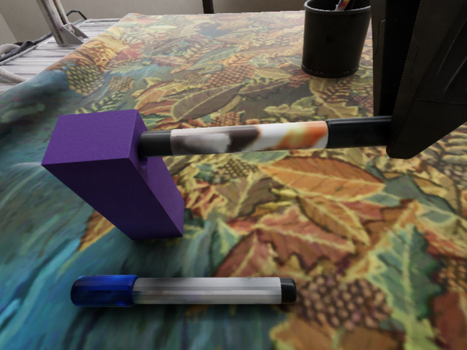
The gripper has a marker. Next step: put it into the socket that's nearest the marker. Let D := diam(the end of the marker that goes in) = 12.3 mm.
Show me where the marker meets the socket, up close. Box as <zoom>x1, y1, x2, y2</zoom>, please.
<zoom>110, 90, 240, 220</zoom>
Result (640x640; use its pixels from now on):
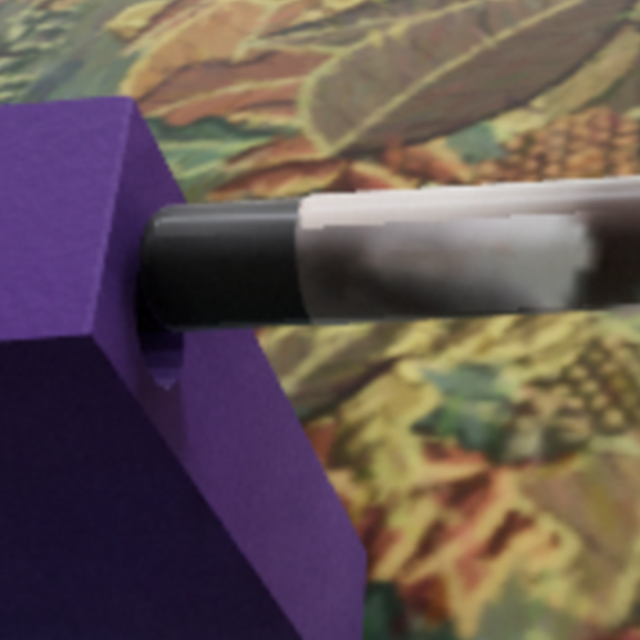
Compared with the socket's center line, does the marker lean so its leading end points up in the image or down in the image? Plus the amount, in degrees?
1° up
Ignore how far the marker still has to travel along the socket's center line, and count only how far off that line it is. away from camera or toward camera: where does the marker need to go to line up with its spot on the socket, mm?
away from camera, 3.4 mm
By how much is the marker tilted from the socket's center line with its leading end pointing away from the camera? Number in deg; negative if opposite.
0
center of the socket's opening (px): [160, 320]
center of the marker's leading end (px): [155, 270]
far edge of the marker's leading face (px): [176, 270]
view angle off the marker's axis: 70°
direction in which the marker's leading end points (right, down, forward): [-1.00, 0.05, 0.03]
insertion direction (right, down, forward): [-1.00, 0.07, 0.04]
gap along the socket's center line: 1.3 mm
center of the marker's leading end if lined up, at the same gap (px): [173, 319]
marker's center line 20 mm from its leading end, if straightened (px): [365, 253]
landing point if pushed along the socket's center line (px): [142, 271]
